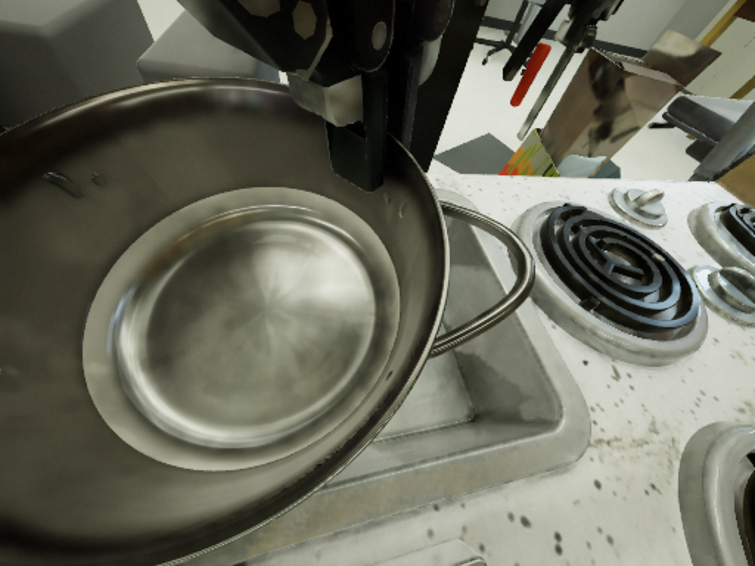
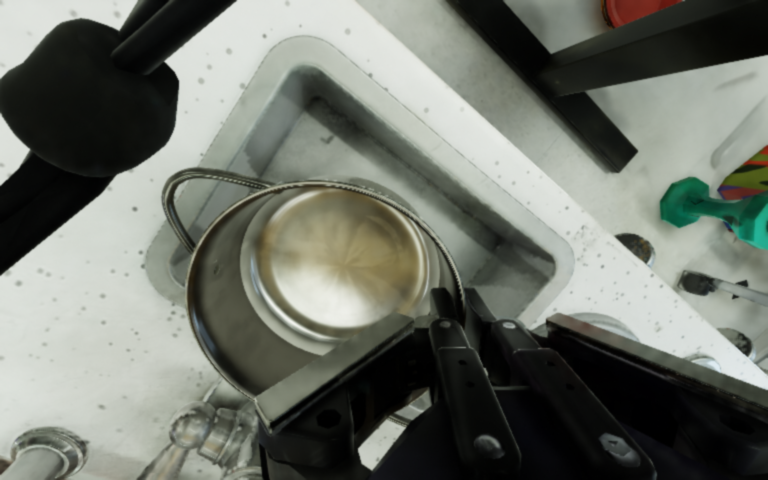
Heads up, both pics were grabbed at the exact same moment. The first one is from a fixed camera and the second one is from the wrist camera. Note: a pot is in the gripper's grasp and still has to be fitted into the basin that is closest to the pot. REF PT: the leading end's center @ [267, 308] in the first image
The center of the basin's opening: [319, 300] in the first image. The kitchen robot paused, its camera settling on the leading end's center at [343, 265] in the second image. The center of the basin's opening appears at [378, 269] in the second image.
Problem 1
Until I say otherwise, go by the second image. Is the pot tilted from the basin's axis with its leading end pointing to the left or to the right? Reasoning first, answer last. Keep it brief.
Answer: Leading end at [343, 265]
50 mm back along its center line: [329, 306]
If it were straight, that would be at [344, 302]
The difference has a component of 15.7 px to the left
At about 2.04 px/mm, that's 15.7 / 2.04 = 7.7 mm
Its tail end leans asin(7.7 / 50) = 9° that way, so its leading end points to the right
Final answer: Right

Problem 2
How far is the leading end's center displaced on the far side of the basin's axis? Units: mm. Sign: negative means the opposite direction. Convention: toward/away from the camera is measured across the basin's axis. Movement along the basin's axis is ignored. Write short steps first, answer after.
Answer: The second image: leading end at [343, 265], basin at [378, 269]
The first image: leading end at [267, 308], basin at [319, 300]
Let g be the gap along the axis, d the offset away from the second image's camera, and s the offset to the right in the second image
s ≈ -22.4 mm
In the second image it looks -9.0 mm out along the axis: 0.39 g + 0.91 d + 0.12 s = -9.0
In the first image it looks -2.3 mm out along the axis: 0.49 g - 0.6 d + 0.64 s = -2.3
Solving: g = 10.5 mm, d = -11.5 mm
Final answer: -11.5

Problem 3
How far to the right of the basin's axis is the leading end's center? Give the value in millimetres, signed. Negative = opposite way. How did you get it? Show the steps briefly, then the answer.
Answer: Leading end at [343, 265], basin at [378, 269]
Gap along the axis ≈ 10.4 mm
Pushed straight in, it lands at [342, 259]
Its miss has a component of 33.1 px to the left
Scale that way ≈ 1.48 px/mm
Offset = 33.1 / 1.48 = 22.4 mm
Final answer: -22.4

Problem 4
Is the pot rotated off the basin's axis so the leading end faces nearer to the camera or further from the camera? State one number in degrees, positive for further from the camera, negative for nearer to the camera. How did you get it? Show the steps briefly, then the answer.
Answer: Leading end at [343, 265]
50 mm back along its center line: [329, 306]
If it were straight, that would be at [344, 302]
The difference has a component of 2.3 px further from the camera
At about 1.82 px/mm, that's 2.3 / 1.82 = 1.3 mm
Its tail end leans asin(1.3 / 50) = 1° that way, so its leading end points nearer to the camera
Final answer: -1
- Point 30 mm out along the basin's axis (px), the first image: [318, 267]
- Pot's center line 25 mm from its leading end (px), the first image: [248, 286]
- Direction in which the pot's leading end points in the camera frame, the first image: [-0.10, 0.43, 0.90]
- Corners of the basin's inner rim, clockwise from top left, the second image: [299, 51], [564, 264], [431, 416], [160, 275]
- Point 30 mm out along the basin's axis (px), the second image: [383, 288]
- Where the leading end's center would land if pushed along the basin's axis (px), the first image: [271, 318]
